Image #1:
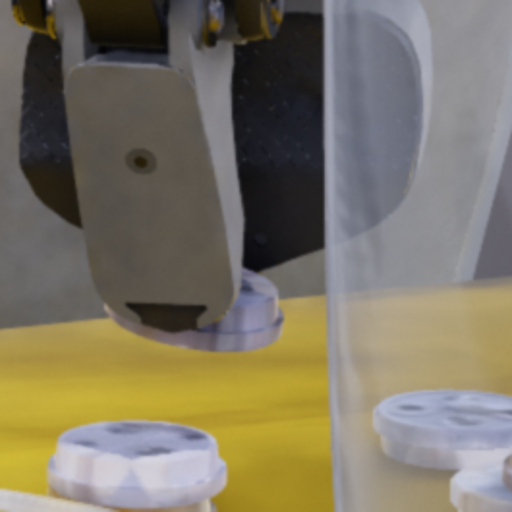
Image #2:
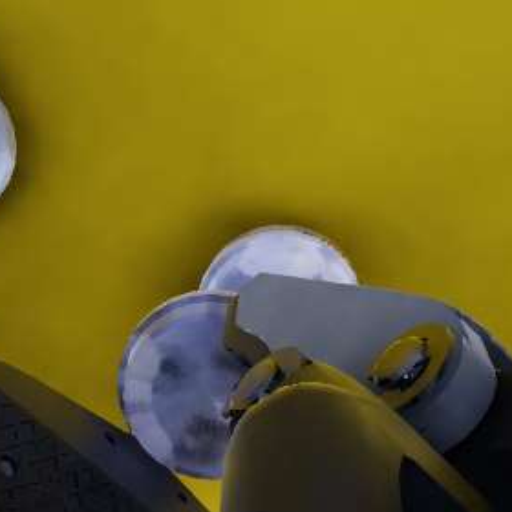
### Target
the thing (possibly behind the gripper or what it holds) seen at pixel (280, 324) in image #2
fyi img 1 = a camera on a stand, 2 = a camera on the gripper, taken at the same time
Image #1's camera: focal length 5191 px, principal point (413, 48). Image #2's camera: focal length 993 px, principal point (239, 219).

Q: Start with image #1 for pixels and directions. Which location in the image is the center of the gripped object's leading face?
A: (192, 322)

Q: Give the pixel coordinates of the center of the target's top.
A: (137, 440)

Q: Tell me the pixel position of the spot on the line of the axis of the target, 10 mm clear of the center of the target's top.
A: (139, 373)

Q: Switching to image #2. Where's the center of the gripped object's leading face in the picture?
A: (215, 380)

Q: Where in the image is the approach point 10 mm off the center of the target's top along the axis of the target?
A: (283, 353)

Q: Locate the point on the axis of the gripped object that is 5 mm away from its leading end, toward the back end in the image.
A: (211, 393)

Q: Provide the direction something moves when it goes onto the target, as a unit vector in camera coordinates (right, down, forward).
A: [0.00, -0.32, 0.95]

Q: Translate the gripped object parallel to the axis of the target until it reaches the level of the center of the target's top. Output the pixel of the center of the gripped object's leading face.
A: (218, 329)

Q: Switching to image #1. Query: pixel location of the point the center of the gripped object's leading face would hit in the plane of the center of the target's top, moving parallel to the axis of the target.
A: (189, 431)

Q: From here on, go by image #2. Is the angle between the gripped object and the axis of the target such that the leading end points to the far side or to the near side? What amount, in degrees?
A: far side, 8°

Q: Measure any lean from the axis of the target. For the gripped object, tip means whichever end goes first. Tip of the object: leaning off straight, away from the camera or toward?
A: Away

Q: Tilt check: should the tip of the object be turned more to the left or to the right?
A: left

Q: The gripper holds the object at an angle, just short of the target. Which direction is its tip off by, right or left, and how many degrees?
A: Right, 4 degrees

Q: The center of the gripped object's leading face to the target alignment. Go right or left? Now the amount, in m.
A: right, 0.009 m

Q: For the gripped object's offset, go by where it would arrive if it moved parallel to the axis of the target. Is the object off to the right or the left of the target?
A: It's off to the left.

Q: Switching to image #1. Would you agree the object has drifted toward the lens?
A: No

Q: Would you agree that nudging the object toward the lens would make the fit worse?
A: No
